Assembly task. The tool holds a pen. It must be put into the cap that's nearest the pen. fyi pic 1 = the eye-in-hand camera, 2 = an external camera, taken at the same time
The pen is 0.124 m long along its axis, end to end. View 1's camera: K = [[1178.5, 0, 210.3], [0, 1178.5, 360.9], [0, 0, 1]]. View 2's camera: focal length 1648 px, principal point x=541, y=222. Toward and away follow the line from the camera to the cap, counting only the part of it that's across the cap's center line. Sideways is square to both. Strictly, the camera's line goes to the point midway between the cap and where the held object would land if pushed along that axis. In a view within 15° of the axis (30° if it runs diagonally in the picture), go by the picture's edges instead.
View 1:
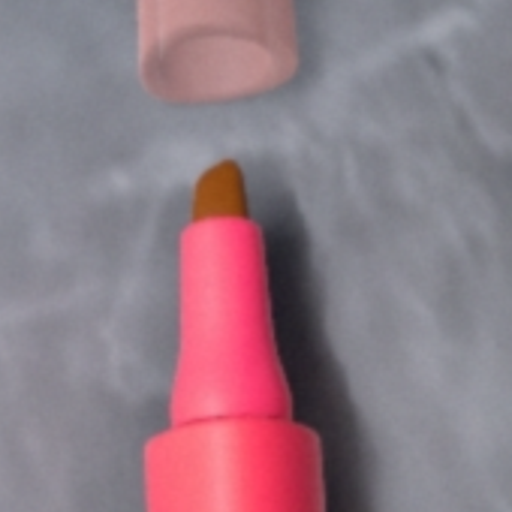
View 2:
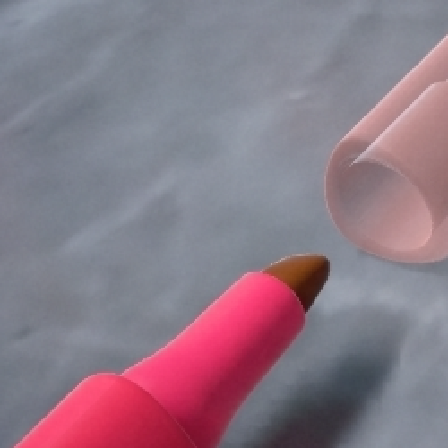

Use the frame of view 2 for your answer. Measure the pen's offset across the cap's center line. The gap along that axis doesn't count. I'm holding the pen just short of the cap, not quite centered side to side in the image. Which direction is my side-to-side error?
Leftward.
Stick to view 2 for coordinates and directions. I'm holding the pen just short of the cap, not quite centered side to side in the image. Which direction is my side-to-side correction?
Rightward.
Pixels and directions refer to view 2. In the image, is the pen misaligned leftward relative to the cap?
Yes
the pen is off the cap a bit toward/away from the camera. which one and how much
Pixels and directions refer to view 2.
toward, 1.7 mm
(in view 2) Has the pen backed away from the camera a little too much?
No
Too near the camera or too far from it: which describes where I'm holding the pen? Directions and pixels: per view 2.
Too near the camera.
